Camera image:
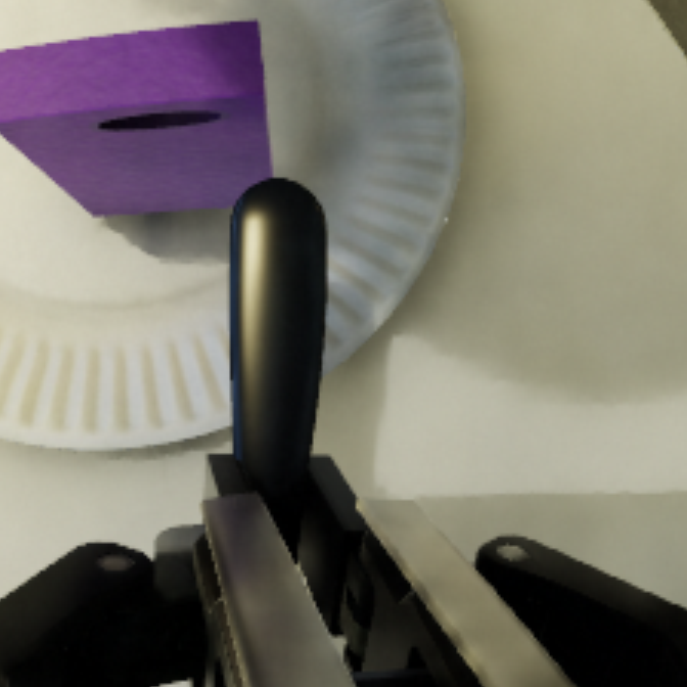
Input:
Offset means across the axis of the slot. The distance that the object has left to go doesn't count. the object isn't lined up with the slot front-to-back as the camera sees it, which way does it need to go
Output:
forward, toward the camera
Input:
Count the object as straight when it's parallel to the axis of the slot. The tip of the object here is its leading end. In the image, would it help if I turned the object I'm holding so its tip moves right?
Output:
No
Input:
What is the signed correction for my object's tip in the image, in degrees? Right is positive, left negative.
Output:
-3.8°
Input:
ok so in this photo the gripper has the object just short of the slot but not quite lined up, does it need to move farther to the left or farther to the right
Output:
farther to the left
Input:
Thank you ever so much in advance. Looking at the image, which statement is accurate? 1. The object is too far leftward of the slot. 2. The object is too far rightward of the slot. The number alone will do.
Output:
2
